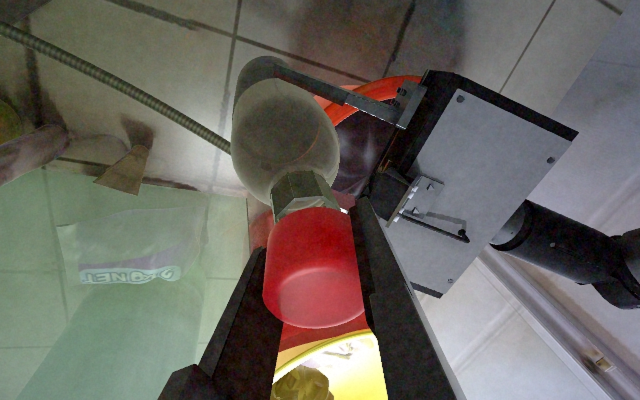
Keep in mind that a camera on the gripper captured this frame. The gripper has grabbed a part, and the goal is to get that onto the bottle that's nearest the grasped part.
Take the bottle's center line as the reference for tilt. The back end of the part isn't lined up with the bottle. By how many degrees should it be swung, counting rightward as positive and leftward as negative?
+8.5°

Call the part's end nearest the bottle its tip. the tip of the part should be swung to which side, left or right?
left

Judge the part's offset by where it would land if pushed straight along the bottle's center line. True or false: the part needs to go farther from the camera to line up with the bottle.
True
